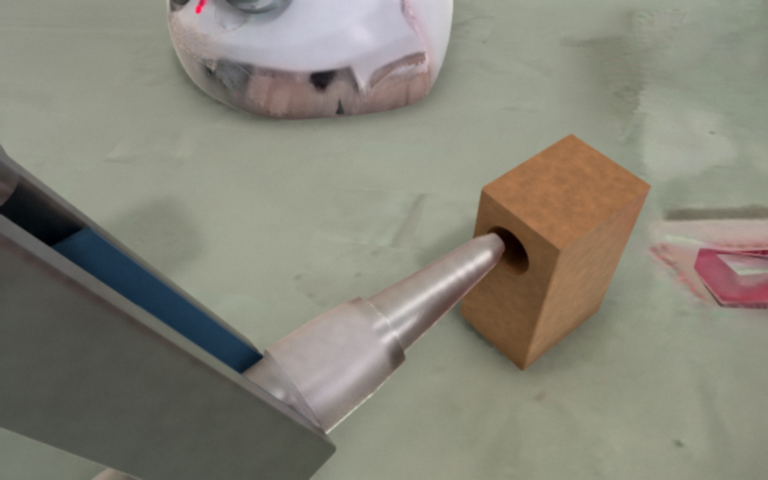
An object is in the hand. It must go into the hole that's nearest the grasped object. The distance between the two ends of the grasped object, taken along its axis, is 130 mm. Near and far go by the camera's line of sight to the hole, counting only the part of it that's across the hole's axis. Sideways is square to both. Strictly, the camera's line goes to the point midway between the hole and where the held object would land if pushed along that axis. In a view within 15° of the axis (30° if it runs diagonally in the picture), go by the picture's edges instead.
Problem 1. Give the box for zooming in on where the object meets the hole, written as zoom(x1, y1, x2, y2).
zoom(340, 170, 550, 380)
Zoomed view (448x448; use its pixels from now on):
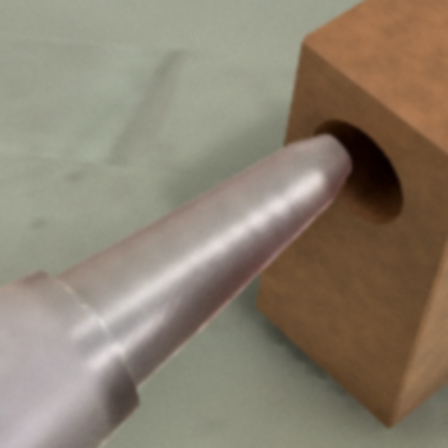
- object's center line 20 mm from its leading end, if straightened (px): [201, 242]
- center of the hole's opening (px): [356, 172]
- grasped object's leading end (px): [336, 153]
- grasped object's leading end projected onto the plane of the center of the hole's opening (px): [344, 147]

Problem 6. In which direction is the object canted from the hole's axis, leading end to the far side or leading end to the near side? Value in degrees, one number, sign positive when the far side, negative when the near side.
-7

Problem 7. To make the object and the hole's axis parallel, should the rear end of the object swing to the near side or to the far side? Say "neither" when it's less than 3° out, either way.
near side
